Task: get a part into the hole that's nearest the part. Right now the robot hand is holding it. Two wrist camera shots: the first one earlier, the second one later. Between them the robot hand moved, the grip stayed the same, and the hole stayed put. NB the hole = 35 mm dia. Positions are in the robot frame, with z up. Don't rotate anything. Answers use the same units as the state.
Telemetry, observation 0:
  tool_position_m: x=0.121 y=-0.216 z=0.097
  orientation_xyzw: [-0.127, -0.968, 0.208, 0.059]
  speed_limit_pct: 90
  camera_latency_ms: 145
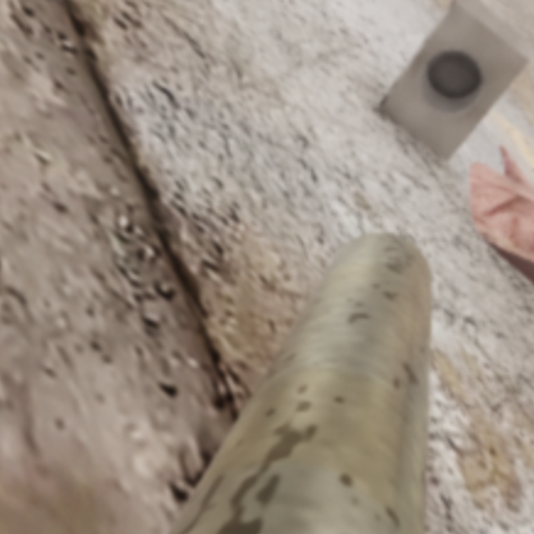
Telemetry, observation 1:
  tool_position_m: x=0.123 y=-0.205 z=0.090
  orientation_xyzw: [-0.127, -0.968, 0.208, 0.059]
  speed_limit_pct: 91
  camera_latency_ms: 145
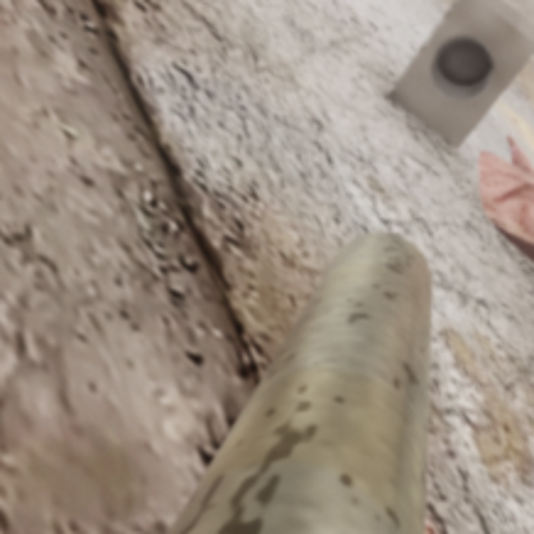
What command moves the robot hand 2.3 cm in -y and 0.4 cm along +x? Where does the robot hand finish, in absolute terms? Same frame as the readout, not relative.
x=0.127 y=-0.228 z=0.090
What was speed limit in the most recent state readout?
91%
